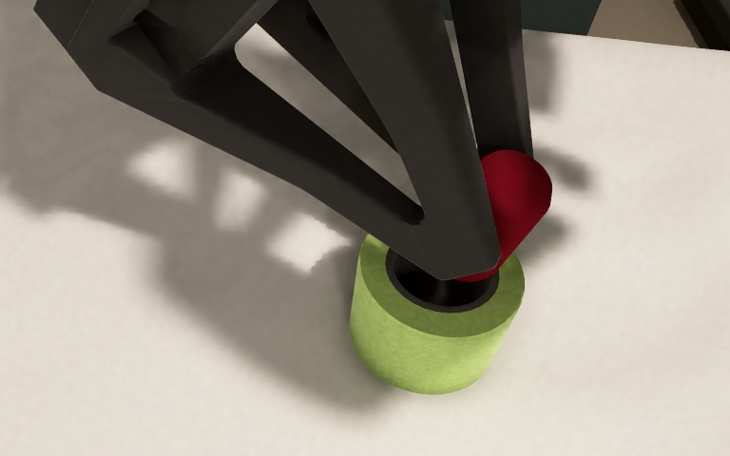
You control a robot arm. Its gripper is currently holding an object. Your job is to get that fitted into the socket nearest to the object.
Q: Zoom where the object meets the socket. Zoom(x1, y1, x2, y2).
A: zoom(300, 60, 600, 360)
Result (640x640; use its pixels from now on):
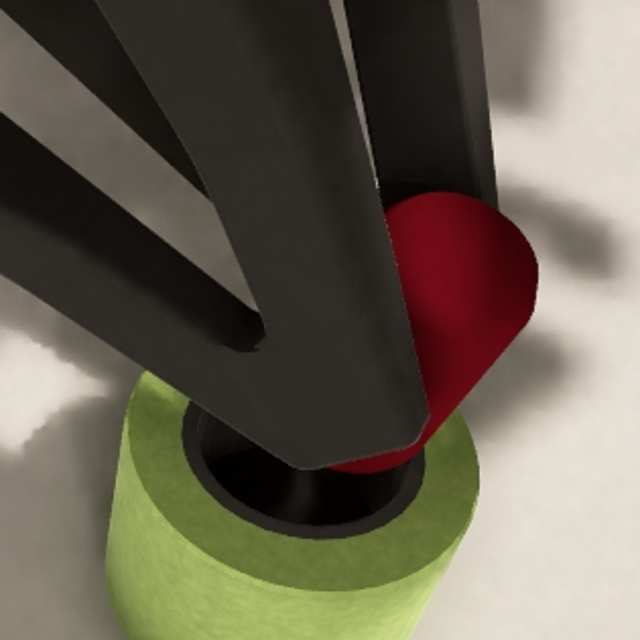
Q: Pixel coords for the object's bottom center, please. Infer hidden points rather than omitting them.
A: [343, 398]
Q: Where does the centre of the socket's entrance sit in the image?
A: [303, 438]
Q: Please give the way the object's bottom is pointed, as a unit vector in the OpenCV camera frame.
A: [-0.26, 0.52, 0.81]
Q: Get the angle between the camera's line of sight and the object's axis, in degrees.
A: 39
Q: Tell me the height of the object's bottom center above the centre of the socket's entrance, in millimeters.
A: 5.4
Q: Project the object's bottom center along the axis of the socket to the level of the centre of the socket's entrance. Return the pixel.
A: [331, 432]
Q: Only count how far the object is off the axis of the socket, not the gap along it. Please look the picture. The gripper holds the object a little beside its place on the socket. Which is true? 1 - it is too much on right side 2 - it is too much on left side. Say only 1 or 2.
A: 1
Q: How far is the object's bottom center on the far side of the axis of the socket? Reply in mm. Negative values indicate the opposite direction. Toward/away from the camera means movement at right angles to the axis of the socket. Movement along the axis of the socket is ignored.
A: +2.1
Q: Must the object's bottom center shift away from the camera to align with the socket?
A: No
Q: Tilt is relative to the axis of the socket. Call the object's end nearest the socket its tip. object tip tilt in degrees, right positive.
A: -12
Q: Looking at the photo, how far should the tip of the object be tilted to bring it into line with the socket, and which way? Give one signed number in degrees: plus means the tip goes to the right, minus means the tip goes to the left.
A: 12°
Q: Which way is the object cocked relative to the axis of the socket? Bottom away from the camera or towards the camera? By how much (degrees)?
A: 6° away
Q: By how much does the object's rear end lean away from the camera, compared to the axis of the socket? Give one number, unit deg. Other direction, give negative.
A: -6
